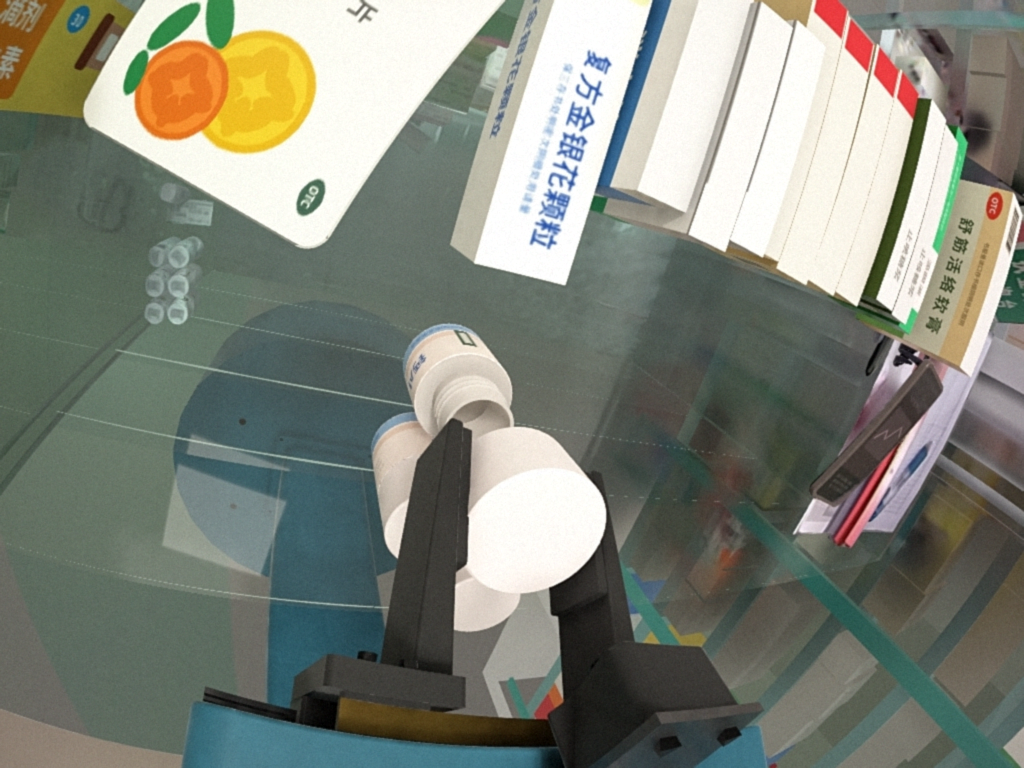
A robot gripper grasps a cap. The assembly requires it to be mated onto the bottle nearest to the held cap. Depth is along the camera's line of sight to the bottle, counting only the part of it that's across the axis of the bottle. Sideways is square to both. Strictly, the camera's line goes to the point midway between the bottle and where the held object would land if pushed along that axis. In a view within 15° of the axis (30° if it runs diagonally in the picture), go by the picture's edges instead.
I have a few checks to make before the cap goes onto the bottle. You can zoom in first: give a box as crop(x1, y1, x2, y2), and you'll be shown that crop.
crop(370, 340, 620, 590)
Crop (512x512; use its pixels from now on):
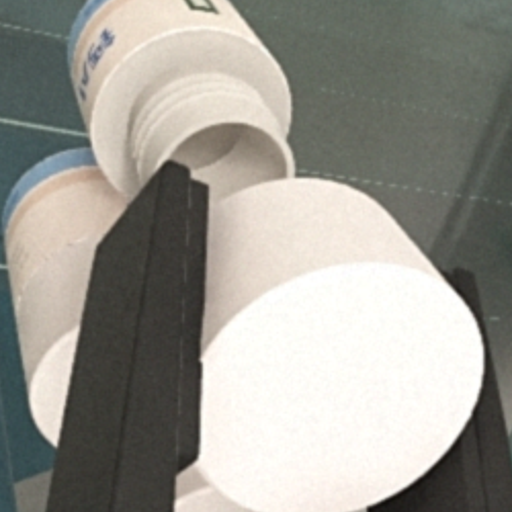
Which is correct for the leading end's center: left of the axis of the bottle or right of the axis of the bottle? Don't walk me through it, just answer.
Left
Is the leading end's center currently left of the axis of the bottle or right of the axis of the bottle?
Left
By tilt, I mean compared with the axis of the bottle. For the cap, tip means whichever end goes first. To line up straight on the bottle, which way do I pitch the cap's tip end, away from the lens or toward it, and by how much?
Toward the lens, 5.8°
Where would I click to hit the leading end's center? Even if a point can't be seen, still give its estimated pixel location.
(283,301)
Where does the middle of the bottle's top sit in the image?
(224,182)
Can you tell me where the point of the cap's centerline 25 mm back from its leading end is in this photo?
(337,398)
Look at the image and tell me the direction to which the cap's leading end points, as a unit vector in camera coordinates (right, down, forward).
[-0.28, -0.32, 0.90]
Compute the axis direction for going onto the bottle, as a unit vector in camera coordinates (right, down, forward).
[-0.31, -0.41, 0.86]
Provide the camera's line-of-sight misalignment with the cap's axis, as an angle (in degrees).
34.8°
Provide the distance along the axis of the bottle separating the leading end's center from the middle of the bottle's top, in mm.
35 mm
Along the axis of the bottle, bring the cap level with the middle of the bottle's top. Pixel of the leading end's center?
(222,186)
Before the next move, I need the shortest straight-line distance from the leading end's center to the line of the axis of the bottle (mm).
1 mm
